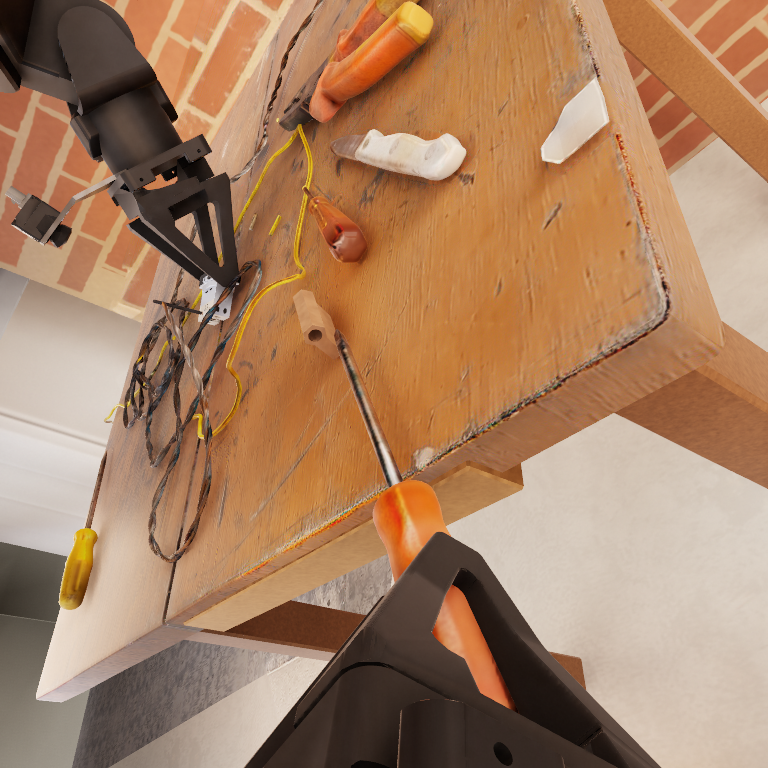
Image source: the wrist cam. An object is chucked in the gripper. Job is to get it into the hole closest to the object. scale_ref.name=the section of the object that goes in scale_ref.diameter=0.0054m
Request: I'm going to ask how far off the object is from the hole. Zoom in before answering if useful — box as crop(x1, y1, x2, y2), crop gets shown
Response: crop(270, 260, 380, 370)
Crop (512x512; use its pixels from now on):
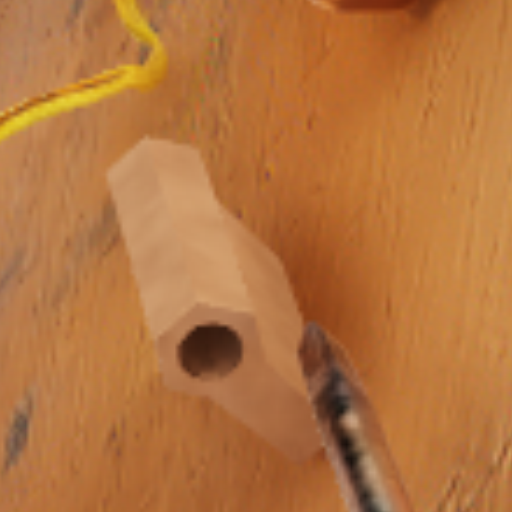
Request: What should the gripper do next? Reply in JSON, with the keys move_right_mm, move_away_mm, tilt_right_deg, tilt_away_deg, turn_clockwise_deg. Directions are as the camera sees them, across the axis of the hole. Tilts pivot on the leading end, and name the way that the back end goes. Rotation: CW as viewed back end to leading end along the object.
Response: {"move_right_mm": -10.0, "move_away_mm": 5.9, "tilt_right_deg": 0, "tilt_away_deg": -1, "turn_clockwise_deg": 0}
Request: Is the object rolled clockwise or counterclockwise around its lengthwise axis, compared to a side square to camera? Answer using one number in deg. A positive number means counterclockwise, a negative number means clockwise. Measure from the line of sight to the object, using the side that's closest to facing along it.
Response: 25
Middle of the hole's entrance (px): [210, 352]
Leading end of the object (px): [311, 325]
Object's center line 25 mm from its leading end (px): [365, 467]
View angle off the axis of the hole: 31 degrees
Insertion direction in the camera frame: [-0.24, -0.56, 0.79]
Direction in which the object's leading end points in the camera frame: [-0.25, -0.57, 0.78]
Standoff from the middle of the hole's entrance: 11 mm
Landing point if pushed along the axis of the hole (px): [290, 270]
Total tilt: 1 degree
